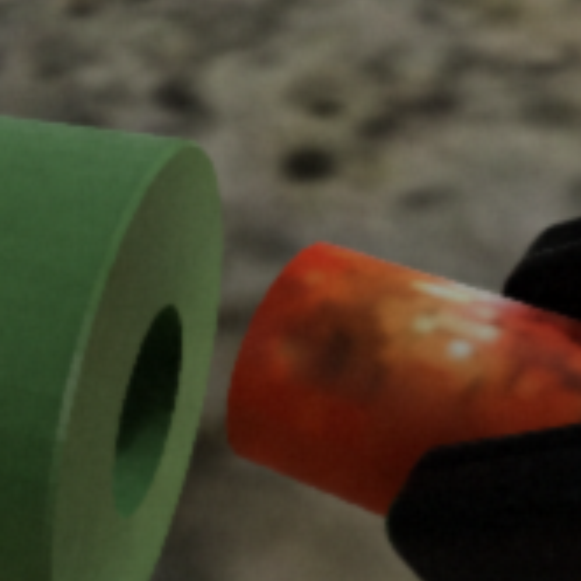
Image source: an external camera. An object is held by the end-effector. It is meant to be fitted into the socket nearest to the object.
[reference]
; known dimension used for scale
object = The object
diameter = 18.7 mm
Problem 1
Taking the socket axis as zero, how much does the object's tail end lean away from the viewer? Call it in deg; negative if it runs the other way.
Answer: -14
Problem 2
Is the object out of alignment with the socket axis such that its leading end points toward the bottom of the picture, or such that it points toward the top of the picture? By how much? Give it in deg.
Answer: Up, 9 degrees
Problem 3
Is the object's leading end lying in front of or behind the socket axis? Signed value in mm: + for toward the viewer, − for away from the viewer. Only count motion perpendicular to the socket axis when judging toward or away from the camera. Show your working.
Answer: Leading end at (287, 353), socket at (149, 412)
Gap along the axis ≈ 12.7 mm
Pushed straight in, it lands at (139, 325)
Its miss has a component of 28.7 px toward the viewer
Scale that way ≈ 2.69 px/mm
Offset = 28.7 / 2.69 = 10.7 mm
=> 10.7
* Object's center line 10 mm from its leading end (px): (404, 396)
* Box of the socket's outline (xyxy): [112, 304, 182, 518]
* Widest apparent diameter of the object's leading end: 232 px
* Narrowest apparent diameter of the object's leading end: 86 px
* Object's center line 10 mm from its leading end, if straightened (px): (415, 377)
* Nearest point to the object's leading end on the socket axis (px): (283, 441)
